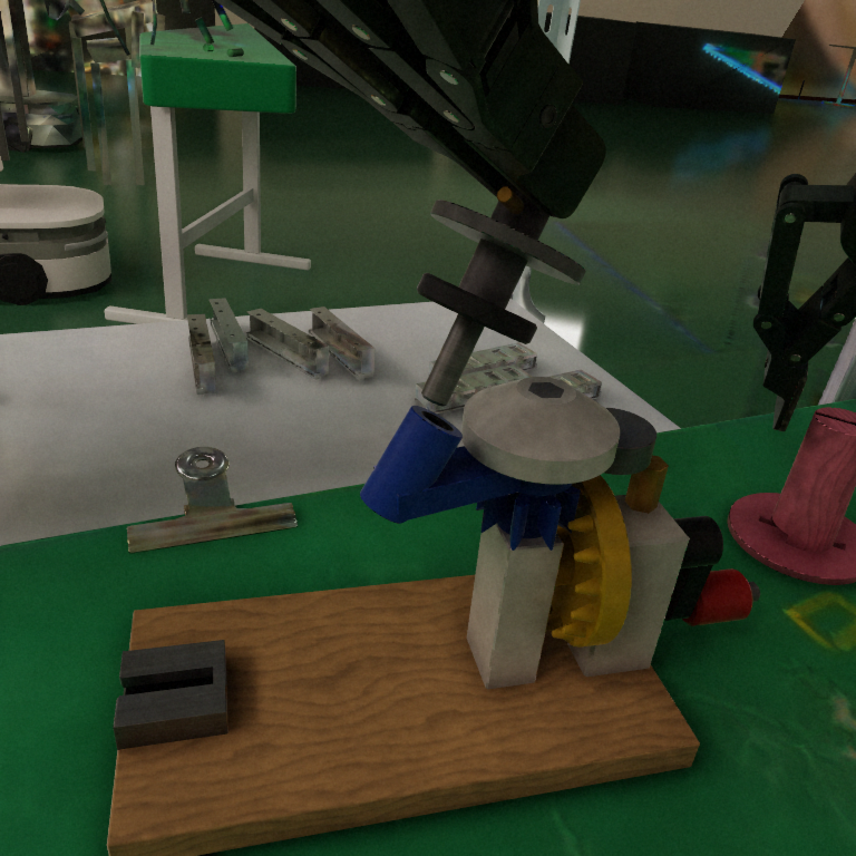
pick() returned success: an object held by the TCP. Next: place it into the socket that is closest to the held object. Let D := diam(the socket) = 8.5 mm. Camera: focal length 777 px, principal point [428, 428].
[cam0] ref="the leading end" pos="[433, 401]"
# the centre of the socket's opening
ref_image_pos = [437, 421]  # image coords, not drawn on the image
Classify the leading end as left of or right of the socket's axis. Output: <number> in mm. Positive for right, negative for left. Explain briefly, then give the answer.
Leading end at [433, 401], socket at [437, 421]
Gap along the axis ≈ 5.1 mm
Pushed straight in, it lands at [424, 416]
Its miss has a component of 14.0 px left
Scale that way ≈ 3.57 px/mm
Offset = 14.0 / 3.57 = 3.9 mm
Answer: -3.9

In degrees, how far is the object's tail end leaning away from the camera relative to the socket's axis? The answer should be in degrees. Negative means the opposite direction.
3

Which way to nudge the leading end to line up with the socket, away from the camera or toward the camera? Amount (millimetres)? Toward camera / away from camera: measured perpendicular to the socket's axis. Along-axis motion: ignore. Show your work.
Leading end at [433, 401], socket at [437, 421]
Gap along the axis ≈ 5.1 mm
Pushed straight in, it lands at [424, 416]
Its miss has a component of 2.5 px toward the camera
Scale that way ≈ 0.79 px/mm
Offset = 2.5 / 0.79 = 3.2 mm
Answer: away, 3.2 mm

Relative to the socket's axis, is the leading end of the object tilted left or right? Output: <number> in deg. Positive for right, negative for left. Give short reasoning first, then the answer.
Leading end at [433, 401]
50 mm back along its center line: [512, 232]
If it were straight, that would be at [526, 238]
The difference has a component of 14.9 px left
At about 3.79 px/mm, that's 14.9 / 3.79 = 3.9 mm
Its tail end leans asin(3.9 / 50) = 4° that way, so its leading end points right
Answer: 4

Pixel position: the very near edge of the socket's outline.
[435, 424]

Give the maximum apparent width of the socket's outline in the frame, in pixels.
31 px

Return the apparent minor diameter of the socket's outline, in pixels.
7 px

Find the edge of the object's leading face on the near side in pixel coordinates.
[431, 402]

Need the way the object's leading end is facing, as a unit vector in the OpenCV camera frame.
[-0.42, 0.89, 0.18]
